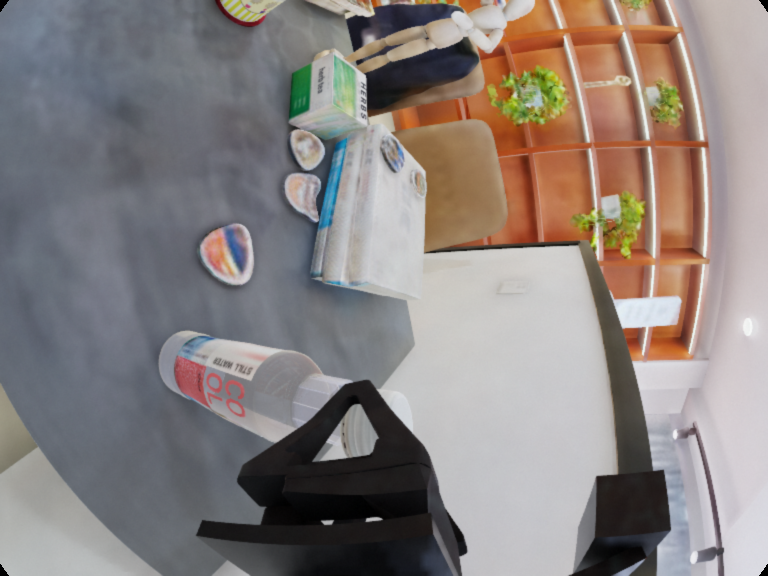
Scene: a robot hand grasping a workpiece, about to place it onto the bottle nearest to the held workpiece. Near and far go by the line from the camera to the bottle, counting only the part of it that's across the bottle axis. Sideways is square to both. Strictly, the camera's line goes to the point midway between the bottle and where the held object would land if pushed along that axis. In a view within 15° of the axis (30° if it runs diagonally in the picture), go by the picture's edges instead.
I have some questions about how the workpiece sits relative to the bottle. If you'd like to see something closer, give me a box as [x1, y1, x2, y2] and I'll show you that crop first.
[260, 350, 430, 520]
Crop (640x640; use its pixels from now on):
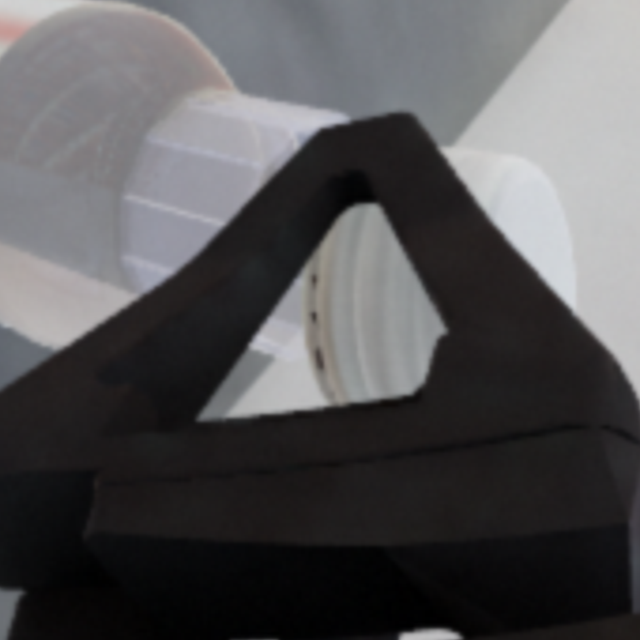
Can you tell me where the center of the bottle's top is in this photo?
[317, 238]
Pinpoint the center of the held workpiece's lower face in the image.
[369, 296]
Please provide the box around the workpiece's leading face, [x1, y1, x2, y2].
[300, 164, 426, 428]
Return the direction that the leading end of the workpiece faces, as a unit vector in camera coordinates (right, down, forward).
[-0.92, 0.16, 0.36]
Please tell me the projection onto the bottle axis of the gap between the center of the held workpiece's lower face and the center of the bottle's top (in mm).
5.7 mm
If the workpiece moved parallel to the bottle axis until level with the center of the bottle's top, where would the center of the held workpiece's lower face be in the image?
[336, 287]
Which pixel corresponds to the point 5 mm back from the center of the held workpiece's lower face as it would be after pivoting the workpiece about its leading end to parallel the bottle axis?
[399, 303]
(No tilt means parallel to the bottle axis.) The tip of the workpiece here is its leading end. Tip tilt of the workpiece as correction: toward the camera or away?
As correction, the tip should be tilted 5° away from the camera.
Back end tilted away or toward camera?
away
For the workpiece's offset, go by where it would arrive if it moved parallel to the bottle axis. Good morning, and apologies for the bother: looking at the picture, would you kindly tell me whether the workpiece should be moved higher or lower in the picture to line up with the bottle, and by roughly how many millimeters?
Higher, by 6.3 mm
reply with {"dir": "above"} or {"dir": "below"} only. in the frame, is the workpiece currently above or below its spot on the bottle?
{"dir": "below"}
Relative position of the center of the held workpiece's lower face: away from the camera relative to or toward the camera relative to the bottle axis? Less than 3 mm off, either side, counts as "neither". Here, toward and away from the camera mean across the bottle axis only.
Away
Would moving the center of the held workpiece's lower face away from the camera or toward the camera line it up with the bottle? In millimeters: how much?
Toward, 7.7 mm
